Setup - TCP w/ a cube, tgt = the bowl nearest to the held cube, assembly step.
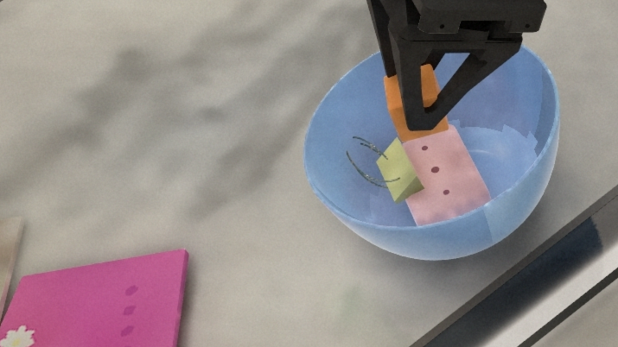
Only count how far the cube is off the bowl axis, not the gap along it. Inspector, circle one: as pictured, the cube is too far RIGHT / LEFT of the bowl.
Left
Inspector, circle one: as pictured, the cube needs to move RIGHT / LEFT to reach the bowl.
Right
